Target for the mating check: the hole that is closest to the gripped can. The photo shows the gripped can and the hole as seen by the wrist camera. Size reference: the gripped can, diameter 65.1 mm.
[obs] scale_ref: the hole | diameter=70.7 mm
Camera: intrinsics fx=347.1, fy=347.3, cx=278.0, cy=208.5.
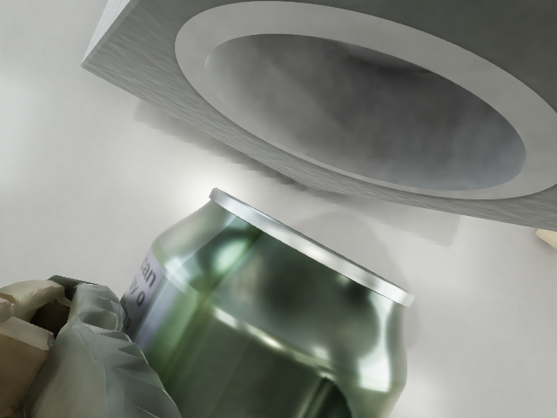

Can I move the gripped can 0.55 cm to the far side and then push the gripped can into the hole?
Not yet. That move goes the wrong way. Tilt the gripped can's rear end 7.8 degrees right, pivoting on its leading end. Shift the gripped can 0.55 cm to the near side. Then guide it straight in.
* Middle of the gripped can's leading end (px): [311, 238]
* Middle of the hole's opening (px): [347, 134]
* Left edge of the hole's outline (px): [211, 88]
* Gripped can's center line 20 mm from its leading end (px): [272, 310]
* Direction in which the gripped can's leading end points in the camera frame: [0.48, -0.88, 0.03]
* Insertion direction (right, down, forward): [0.36, -0.93, 0.07]
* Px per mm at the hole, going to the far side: 1.4
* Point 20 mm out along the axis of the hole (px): [318, 213]
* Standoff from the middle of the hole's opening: 2.59 cm
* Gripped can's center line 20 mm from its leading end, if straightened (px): [282, 316]
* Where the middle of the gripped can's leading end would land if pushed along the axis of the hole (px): [347, 141]
